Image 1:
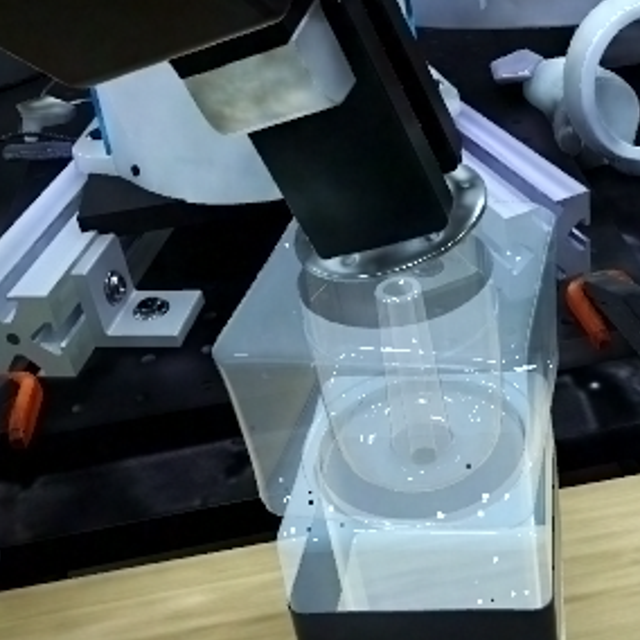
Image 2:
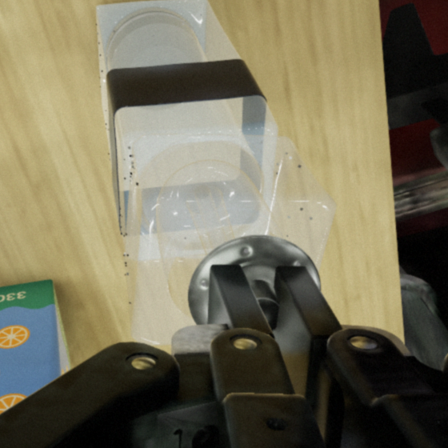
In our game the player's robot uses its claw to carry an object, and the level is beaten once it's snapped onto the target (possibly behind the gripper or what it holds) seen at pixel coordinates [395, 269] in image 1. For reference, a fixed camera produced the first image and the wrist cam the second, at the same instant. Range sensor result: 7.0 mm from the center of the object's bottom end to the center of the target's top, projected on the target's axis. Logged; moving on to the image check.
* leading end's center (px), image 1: (390, 218)
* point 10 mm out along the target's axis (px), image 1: (386, 214)
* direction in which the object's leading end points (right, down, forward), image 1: [0.25, 0.77, 0.59]
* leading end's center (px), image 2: (254, 293)
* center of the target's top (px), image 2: (230, 277)
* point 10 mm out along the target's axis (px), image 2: (240, 304)
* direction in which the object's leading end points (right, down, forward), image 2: [-0.02, -0.41, 0.91]
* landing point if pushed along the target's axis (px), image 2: (247, 275)
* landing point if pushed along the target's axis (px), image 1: (396, 255)
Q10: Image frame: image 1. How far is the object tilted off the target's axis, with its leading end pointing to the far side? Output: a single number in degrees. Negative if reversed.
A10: 3
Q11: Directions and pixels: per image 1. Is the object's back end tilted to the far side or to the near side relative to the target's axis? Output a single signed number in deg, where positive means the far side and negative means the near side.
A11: -3
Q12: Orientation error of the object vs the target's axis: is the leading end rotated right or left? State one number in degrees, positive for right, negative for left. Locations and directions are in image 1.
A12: 10
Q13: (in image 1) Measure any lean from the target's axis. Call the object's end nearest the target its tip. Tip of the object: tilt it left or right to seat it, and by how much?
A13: Left by 10°
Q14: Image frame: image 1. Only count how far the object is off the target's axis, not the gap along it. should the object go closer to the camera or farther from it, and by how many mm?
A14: closer to the camera, 4 mm
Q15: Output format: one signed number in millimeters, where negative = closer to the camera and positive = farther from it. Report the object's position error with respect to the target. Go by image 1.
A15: 4
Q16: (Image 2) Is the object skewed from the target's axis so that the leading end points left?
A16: no
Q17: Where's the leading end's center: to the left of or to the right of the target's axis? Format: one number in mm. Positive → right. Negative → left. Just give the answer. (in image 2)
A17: 4
